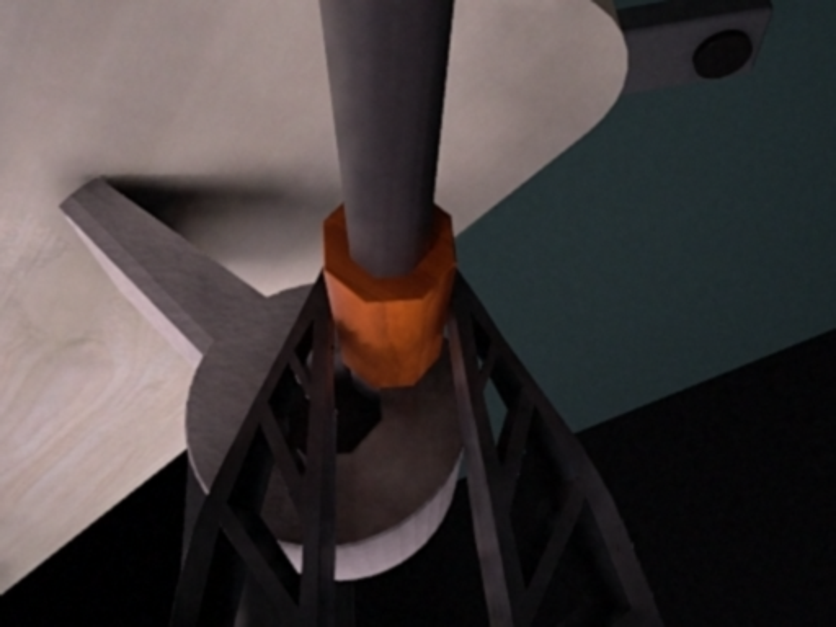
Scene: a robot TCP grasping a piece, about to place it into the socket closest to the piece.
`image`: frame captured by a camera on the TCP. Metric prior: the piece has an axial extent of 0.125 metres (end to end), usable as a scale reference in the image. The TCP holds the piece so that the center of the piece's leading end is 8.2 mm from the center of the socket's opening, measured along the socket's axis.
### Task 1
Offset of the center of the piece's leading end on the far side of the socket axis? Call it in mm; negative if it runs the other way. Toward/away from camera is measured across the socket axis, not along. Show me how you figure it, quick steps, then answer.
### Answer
Leading end at [390, 341], socket at [327, 402]
Gap along the axis ≈ 8.2 mm
Pushed straight in, it lands at [391, 359]
Its miss has a component of 31.4 px further from the camera
Scale that way ≈ 4.99 px/mm
Offset = 31.4 / 4.99 = 6.3 mm
Final answer: +6.3
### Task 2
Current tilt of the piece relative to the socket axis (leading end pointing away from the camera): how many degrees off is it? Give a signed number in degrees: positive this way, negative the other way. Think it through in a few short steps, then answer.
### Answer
If it were straight, the piece would be seen about 25° from end-on
It's seen about 19° from end-on
Its back end leans 25 - 19 = 6° nearer to the camera, so its leading end points further from the camera
Final answer: +6
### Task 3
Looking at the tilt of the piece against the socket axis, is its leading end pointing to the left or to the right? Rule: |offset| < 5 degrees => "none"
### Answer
none
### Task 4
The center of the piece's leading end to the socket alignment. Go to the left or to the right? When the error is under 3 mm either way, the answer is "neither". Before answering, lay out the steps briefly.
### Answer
Leading end at [390, 341], socket at [327, 402]
Gap along the axis ≈ 8.2 mm
Pushed straight in, it lands at [391, 359]
Its miss has a component of 70.1 px to the right
Scale that way ≈ 5.4 px/mm
Offset = 70.1 / 5.4 = 13.0 mm
Final answer: Left
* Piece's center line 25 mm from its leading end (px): [389, 284]
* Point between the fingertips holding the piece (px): [387, 268]
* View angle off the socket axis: 21 degrees
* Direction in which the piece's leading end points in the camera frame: [-0.03, 0.37, 0.93]
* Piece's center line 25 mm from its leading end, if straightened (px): [385, 269]
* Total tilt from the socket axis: 6 degrees
